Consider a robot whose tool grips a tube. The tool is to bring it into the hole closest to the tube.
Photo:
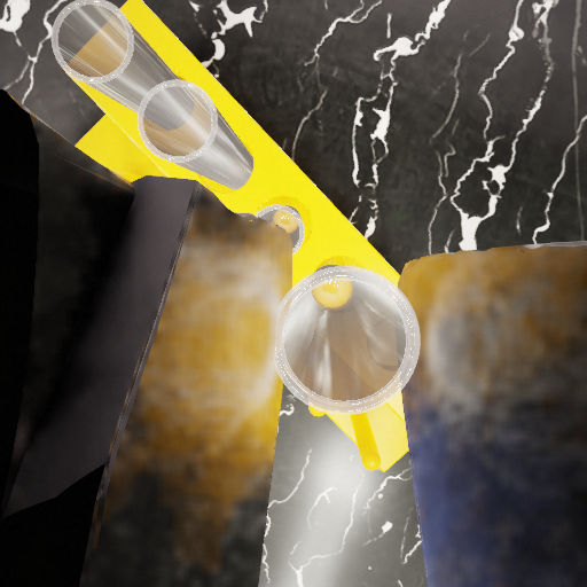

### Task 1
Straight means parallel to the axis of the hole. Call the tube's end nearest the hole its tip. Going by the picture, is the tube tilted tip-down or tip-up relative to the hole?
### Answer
tip-down
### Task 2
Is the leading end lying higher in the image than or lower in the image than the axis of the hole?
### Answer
Higher
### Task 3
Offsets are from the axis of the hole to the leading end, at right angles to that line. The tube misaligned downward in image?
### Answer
No
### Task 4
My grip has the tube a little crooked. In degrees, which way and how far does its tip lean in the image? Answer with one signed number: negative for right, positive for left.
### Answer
-2°
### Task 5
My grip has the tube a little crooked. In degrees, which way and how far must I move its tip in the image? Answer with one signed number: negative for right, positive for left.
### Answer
2°
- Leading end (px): (331, 287)
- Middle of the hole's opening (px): (340, 284)
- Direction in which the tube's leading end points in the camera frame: [0.05, -0.05, 1.00]
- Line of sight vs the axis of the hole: 8°
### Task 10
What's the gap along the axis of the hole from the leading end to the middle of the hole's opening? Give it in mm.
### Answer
Can't tell exactly from nearly end-on: roughly 18 to 44 mm. A look from the side would help.
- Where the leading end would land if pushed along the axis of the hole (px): (327, 276)
